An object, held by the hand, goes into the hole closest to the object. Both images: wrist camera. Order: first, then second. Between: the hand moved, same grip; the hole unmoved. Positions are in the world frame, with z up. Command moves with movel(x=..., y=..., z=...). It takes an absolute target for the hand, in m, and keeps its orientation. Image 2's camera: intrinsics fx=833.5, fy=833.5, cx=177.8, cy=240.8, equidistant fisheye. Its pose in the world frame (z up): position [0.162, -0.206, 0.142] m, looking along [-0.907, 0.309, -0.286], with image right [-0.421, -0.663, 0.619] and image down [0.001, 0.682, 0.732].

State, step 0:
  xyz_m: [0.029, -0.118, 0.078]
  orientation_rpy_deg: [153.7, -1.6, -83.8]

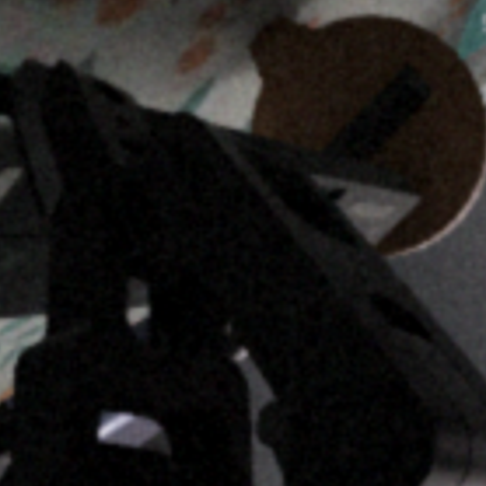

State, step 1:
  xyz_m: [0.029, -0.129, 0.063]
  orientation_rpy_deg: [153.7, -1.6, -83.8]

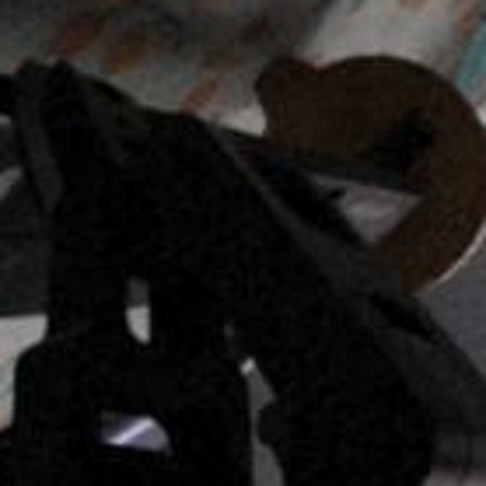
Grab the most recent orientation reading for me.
[153.7, -1.6, -83.8]
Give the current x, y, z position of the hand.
[0.029, -0.129, 0.063]
